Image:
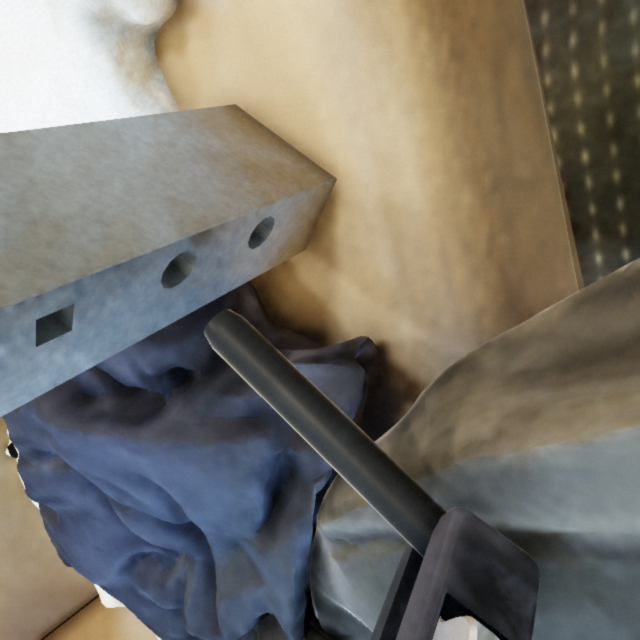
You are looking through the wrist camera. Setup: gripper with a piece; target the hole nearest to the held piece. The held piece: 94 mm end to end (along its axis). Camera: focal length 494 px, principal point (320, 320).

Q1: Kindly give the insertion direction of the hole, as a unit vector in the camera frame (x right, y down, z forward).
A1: [-0.76, -0.61, 0.21]
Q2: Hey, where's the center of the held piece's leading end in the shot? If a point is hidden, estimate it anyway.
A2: (217, 322)
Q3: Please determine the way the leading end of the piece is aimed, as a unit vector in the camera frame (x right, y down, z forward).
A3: [-0.72, -0.66, 0.22]
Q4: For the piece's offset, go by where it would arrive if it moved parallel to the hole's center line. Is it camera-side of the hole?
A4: Yes.
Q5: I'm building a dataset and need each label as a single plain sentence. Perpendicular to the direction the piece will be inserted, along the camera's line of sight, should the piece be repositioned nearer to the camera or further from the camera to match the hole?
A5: It should be repositioned further from the camera.
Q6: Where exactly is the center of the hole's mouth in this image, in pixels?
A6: (179, 269)
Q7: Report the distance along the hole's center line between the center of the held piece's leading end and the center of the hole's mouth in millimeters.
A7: 18.9 mm
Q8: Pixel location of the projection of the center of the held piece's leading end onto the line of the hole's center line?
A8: (230, 312)
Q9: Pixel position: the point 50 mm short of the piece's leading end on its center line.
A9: (361, 463)
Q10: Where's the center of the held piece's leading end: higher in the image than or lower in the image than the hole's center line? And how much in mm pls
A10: Lower, 4.1 mm
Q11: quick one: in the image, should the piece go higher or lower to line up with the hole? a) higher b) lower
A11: a
